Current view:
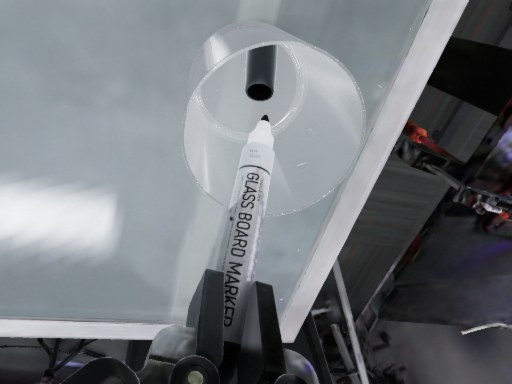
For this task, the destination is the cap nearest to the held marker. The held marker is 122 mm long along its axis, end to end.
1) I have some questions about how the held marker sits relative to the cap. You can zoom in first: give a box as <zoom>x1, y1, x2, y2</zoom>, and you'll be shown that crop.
<zoom>220, 50, 330, 160</zoom>
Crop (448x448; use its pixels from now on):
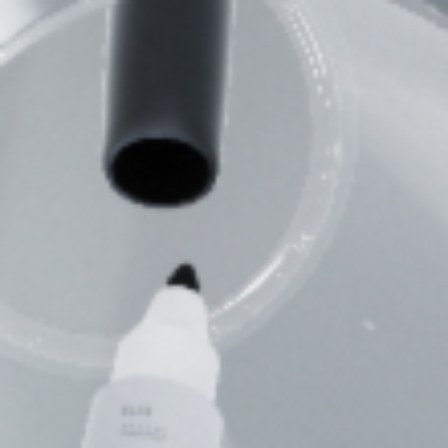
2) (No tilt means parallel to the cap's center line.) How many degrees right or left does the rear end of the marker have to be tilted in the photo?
6.3° right.
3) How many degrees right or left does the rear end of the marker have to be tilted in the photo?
6.3° right.
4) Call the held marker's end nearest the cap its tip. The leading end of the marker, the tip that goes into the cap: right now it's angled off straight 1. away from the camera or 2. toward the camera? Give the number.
1
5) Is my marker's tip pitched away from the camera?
Yes.
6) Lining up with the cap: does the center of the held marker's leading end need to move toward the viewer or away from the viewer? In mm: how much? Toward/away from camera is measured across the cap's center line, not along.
Away, 2 mm
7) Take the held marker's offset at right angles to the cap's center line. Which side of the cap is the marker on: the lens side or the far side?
the lens side
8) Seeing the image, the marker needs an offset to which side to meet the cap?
The left
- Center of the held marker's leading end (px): (186, 266)
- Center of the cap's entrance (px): (160, 172)
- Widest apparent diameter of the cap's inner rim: 100 px
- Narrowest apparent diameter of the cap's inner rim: 67 px
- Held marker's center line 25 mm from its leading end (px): (155, 423)
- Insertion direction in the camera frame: [0.06, -0.92, 0.39]
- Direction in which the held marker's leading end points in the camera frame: [0.16, -0.86, 0.49]
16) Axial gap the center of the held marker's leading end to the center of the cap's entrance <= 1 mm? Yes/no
No
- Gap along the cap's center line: 17 mm
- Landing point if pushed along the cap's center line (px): (192, 161)
